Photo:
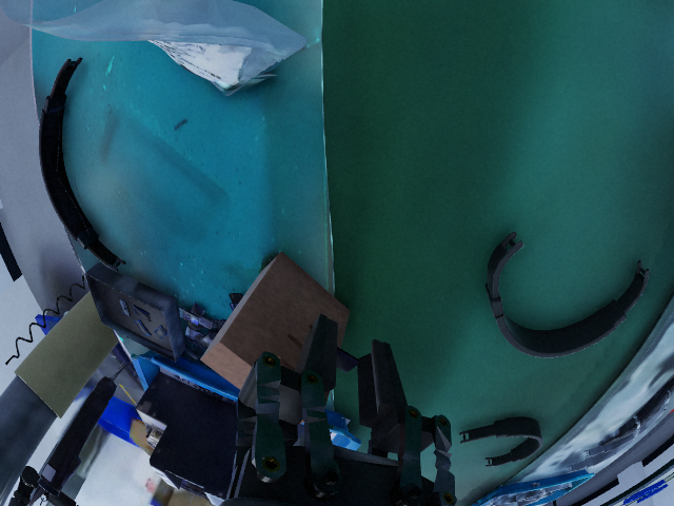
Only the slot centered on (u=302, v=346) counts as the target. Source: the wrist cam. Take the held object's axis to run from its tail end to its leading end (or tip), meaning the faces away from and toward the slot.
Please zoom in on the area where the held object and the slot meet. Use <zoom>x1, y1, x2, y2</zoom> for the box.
<zoom>240, 300, 370, 430</zoom>
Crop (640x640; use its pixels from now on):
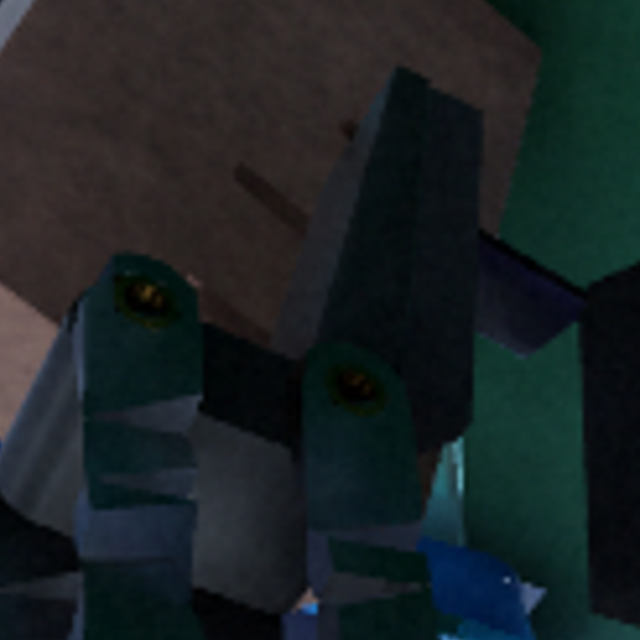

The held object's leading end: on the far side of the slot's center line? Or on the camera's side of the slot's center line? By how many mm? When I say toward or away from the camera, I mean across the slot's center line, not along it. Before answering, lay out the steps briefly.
Leading end at [445, 310], slot at [309, 228]
Gap along the axis ≈ 19.7 mm
Pushed straight in, it lands at [354, 358]
Its miss has a component of 27.9 px towards the camera
Scale that way ≈ 4.74 px/mm
Offset = 27.9 / 4.74 = 5.9 mm
Answer: camera's side, 5.9 mm

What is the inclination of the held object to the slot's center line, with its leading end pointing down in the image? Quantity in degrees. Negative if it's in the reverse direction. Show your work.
Leading end at [445, 310]
10 mm back along its center line: [488, 274]
If it were straight, that would be at [495, 283]
The difference has a component of 11.1 px up in the image
At about 7.45 px/mm, that's 11.1 / 7.45 = 1.5 mm
Its tail end leans asin(1.5 / 10) = 9° that way, so its leading end points down in the image
Answer: 9

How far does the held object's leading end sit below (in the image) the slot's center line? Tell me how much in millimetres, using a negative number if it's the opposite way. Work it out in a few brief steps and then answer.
Leading end at [445, 310], slot at [309, 228]
Gap along the axis ≈ 19.7 mm
Pushed straight in, it lands at [354, 358]
Its miss has a component of 135.2 px down in the image
Scale that way ≈ 6.78 px/mm
Offset = 135.2 / 6.78 = 19.9 mm
Answer: 19.9

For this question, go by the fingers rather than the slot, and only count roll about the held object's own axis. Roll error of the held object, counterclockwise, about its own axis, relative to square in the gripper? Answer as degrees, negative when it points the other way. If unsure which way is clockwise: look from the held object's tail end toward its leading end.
-3

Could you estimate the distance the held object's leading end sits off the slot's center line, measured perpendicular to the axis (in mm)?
20.8 mm
